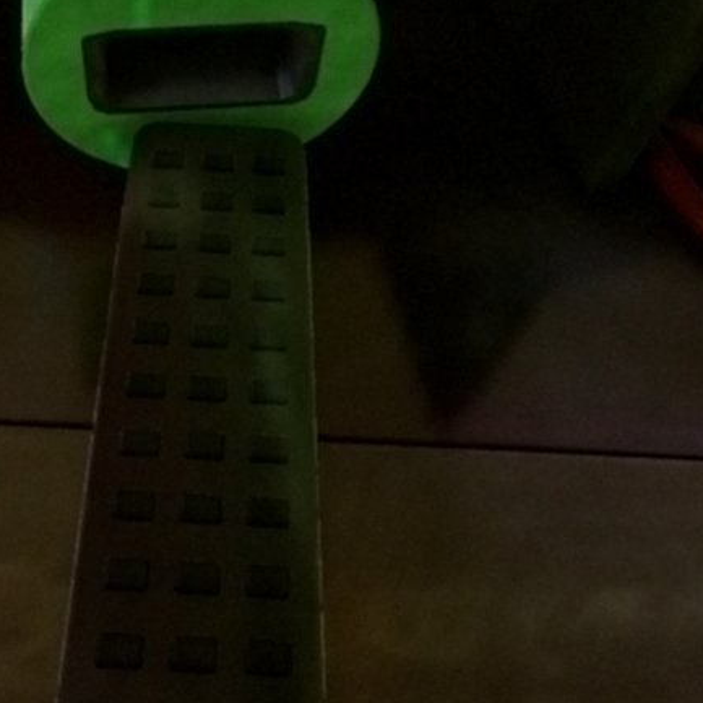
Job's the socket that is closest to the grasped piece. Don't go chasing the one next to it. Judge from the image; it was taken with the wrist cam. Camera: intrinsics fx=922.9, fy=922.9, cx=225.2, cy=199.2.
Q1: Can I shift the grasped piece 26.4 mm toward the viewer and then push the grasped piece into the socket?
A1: Not yet. Tilt the grasped piece's rear end 7.9° to the right and 6.7° away from the viewer, pivoting on its leading end. Then make that move, and push it straight in.
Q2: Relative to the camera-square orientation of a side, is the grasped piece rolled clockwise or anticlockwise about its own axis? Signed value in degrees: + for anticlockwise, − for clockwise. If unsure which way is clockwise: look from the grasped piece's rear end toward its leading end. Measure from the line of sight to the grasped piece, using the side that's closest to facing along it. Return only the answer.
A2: -0.9
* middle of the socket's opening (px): (204, 69)
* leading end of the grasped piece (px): (218, 146)
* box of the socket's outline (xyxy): [98, 26, 310, 109]
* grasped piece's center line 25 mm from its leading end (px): (215, 216)
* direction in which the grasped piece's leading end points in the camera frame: [0.03, -0.76, 0.65]
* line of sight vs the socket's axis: 47.4°
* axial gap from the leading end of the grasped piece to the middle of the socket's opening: 4.7 mm
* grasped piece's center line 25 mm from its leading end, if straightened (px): (229, 222)
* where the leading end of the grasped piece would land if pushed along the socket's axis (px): (216, 133)
